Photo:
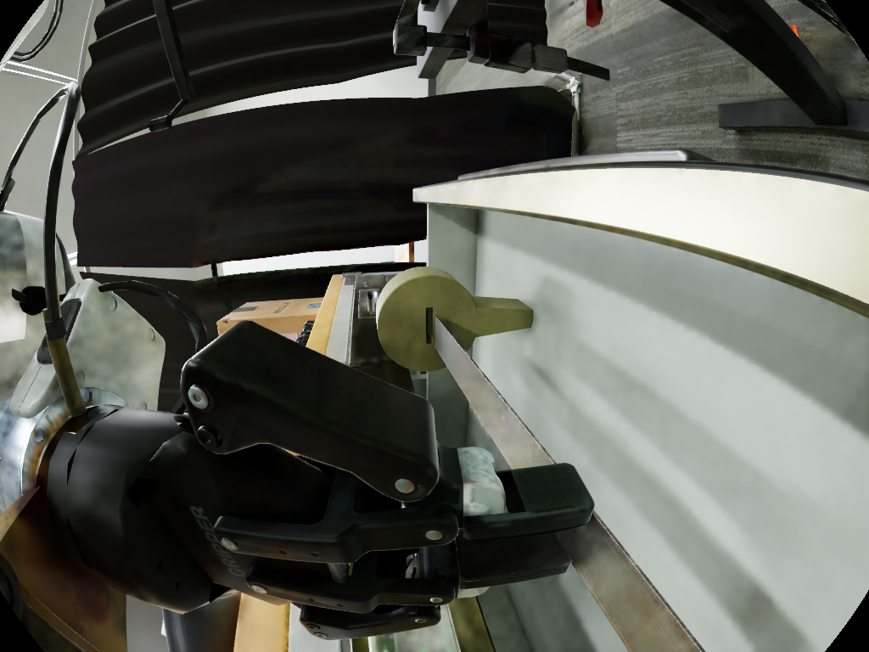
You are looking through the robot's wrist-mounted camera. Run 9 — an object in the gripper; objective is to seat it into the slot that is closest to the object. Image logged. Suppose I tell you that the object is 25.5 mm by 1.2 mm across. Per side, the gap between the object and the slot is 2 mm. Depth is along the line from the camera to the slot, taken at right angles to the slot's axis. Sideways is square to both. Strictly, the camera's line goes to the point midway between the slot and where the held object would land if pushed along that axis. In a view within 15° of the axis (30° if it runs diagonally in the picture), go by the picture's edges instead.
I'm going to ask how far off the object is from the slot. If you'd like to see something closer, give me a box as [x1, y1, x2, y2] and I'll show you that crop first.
[380, 290, 520, 430]
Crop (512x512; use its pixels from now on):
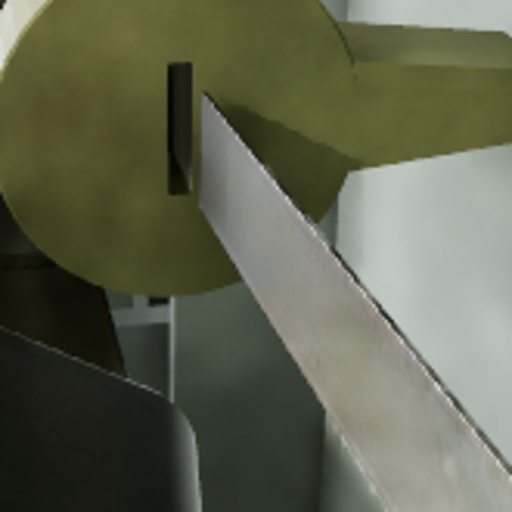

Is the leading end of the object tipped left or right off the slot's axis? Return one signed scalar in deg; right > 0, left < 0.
-3

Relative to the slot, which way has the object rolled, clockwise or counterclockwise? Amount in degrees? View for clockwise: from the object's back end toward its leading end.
Clockwise, 2 degrees

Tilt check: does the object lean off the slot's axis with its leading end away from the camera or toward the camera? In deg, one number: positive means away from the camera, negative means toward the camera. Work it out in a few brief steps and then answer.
Leading end at (202, 149)
50 mm back along its center line: (270, 245)
If it were straight, that would be at (258, 255)
The difference has a component of 4.0 px toward the camera
At about 5.02 px/mm, that's 4.0 / 5.02 = 0.8 mm
Its back end leans asin(0.8 / 50) = 1° that way, so its leading end points away from the camera
Answer: 1

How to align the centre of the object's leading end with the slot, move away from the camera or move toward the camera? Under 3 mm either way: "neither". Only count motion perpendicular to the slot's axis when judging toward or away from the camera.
Toward

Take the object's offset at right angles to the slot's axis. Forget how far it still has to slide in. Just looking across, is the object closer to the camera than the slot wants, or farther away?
farther away
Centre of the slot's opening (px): (180, 130)
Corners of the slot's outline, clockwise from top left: (167, 63), (192, 62), (192, 193), (168, 195)
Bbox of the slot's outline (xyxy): [167, 62, 192, 195]
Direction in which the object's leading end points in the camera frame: [-0.23, -0.32, 0.92]
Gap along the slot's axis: 3.4 mm
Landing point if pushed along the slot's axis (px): (199, 143)
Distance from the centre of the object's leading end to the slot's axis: 5.4 mm
